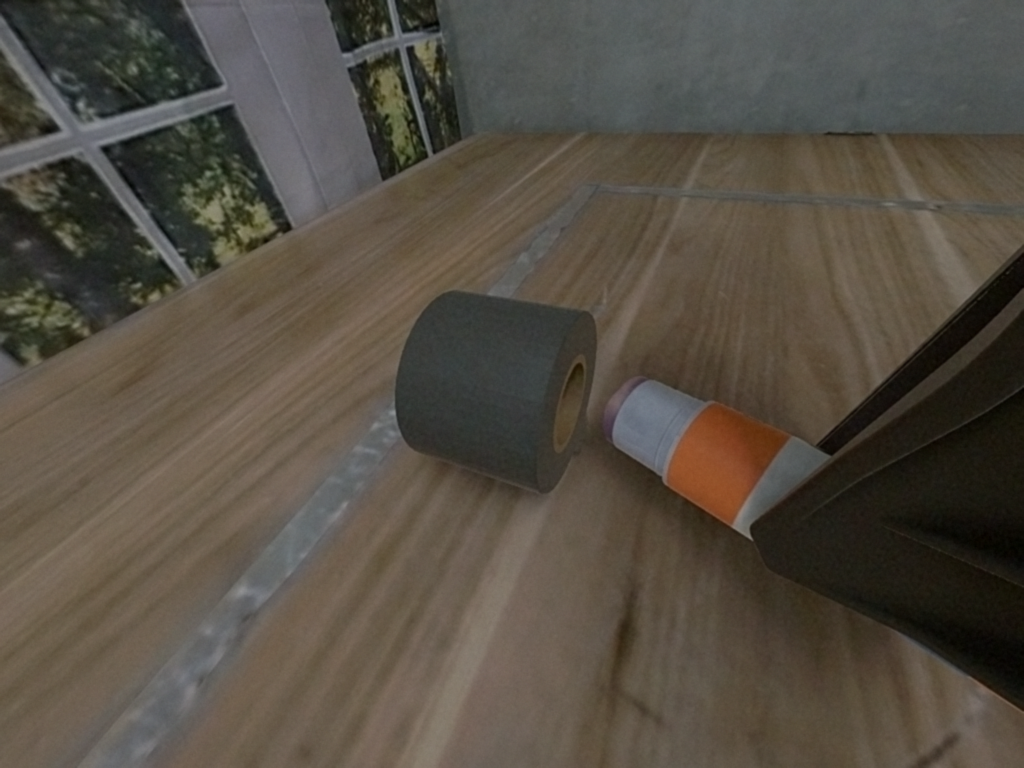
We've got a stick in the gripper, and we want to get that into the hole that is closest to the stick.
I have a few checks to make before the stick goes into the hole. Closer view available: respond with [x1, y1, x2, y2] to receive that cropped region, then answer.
[500, 180, 880, 560]
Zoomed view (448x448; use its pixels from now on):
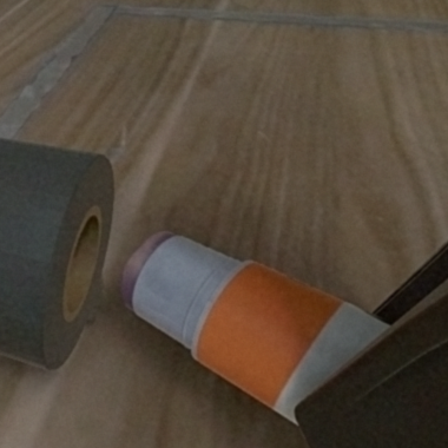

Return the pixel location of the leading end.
[144, 267]

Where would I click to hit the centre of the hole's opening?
[83, 264]

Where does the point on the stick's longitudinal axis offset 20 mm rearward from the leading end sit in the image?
[209, 302]

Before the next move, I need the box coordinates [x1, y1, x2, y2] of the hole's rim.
[66, 215, 98, 312]

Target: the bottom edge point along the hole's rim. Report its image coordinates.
[71, 312]

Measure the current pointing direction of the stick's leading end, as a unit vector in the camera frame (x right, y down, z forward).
[-0.63, -0.40, 0.66]

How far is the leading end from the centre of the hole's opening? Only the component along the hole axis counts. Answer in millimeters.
16.2 mm

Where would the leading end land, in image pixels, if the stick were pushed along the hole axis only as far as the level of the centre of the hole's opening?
[87, 254]

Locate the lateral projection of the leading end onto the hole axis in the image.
[140, 278]

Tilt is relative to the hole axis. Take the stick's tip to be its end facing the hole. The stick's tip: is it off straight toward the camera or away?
Away, by 22°.

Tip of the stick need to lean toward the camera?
Yes

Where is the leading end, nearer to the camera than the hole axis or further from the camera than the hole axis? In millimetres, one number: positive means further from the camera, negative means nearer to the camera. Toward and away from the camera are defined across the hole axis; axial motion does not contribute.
1.9

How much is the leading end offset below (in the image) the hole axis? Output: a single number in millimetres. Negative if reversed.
-3.0
